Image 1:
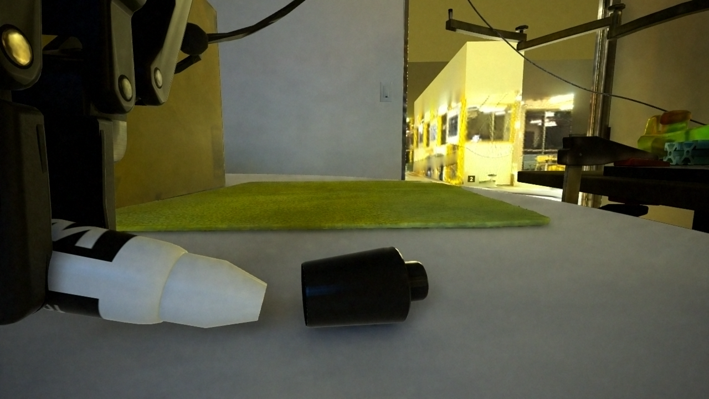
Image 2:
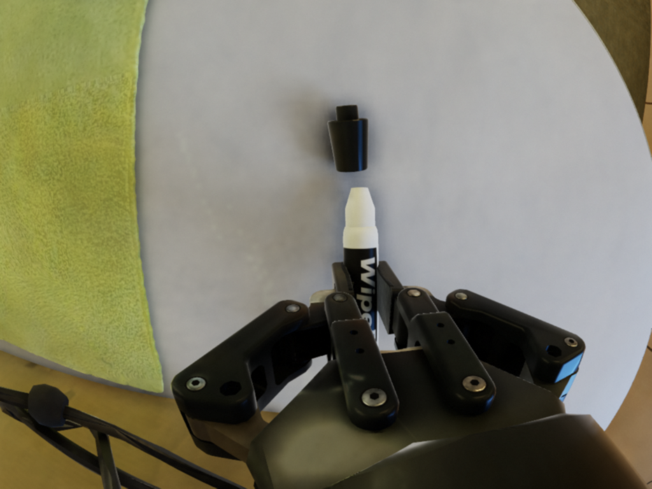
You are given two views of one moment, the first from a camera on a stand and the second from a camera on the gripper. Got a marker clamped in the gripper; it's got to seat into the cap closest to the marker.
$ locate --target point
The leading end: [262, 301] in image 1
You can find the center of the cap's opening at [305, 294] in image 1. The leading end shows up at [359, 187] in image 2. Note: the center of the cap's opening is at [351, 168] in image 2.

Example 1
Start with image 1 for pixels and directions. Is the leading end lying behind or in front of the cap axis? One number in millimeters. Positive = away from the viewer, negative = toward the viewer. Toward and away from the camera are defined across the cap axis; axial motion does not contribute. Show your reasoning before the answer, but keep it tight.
Image 1: leading end at [262, 301], cap at [305, 294]
Image 2: leading end at [359, 187], cap at [351, 168]
Let g be the gap along the axis, d the offset away from image 1's camera, and s the offset downward in image 1
s ≈ 0.6 mm
In image 1 it looks 9.6 mm out along the axis: 1.0 g + 0.07 d = 9.6
In image 2 it looks 3.0 mm across the axis (right is positive): -0.96 d + 0.28 s = 3.0
Solving: g = 9.8 mm, d = -2.9 mm
So: -2.9
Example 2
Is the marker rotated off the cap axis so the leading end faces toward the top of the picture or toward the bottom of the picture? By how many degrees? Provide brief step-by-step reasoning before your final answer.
Leading end at [262, 301]
30 mm back along its center line: [118, 274]
If it were straight, that would be at [109, 320]
The difference has a component of 44.9 px toward the top of the picture
At about 5.05 px/mm, that's 44.9 / 5.05 = 8.9 mm
Its back end leans asin(8.9 / 30) = 17° that way, so its leading end points toward the bottom of the picture
So: Down, 17°
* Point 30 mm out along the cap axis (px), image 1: [167, 310]
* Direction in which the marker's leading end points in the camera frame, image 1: [0.95, 0.25, 0.18]
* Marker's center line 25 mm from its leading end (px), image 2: [360, 239]
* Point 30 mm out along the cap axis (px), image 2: [356, 227]
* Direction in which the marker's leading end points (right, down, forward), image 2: [-0.02, -0.99, -0.11]
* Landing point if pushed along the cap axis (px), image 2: [358, 168]
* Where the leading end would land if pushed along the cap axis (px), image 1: [306, 296]
